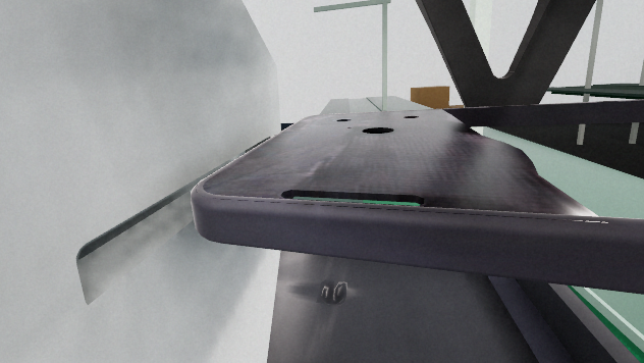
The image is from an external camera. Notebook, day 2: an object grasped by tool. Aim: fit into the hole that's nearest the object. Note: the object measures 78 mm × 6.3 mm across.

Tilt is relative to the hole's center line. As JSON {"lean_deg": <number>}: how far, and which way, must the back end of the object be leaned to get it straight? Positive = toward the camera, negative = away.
{"lean_deg": -3}
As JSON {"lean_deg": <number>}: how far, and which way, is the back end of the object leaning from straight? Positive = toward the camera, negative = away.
{"lean_deg": 3}
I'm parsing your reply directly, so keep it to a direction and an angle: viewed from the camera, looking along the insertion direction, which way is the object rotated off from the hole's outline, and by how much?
counterclockwise 2°
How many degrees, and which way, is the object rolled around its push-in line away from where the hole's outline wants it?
2° counterclockwise.
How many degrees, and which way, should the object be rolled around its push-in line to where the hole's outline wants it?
2° clockwise.
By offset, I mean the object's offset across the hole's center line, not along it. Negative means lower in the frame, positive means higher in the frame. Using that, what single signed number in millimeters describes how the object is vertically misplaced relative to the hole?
+8.3 mm
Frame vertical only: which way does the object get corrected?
Toward the bottom
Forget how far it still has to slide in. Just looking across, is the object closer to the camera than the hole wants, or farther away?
farther away
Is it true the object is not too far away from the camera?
No
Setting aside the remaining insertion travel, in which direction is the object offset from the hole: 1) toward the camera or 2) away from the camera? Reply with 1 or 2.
2
